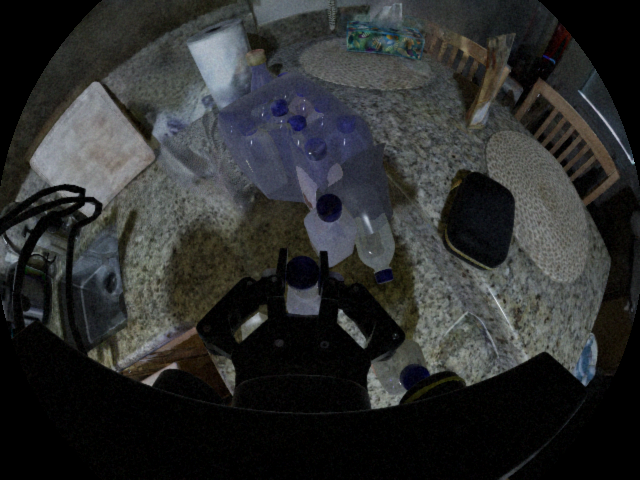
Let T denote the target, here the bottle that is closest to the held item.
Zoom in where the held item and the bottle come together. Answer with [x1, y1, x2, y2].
[250, 230, 350, 330]
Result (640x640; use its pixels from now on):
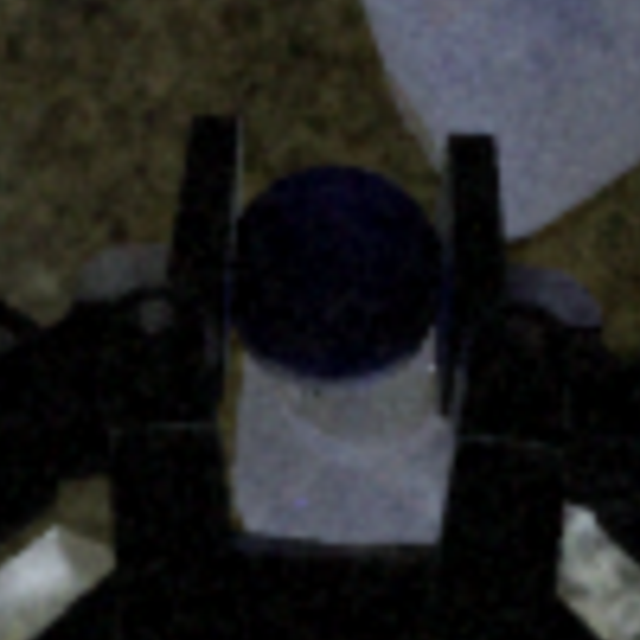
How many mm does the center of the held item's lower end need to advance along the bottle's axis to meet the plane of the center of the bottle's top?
Can't tell exactly when looking along the axis: probably 4 to 29 mm. A look from the side would help.
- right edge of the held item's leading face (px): [437, 295]
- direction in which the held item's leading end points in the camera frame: [-0.09, 0.32, 0.94]
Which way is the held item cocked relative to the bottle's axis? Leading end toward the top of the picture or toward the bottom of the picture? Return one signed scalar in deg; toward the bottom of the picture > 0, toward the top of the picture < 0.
-0.6
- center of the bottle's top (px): [352, 359]
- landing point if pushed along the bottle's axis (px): [353, 318]
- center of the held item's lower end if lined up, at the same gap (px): [330, 338]
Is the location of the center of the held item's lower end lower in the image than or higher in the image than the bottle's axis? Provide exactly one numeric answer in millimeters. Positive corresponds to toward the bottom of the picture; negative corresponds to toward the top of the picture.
-6.8
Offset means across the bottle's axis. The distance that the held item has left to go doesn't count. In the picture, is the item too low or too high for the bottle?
It's too high in the picture.
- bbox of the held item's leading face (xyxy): [228, 191, 436, 396]
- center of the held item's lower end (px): [332, 292]
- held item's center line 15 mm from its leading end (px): [334, 274]
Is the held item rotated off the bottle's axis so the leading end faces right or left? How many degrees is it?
9.5 degrees left
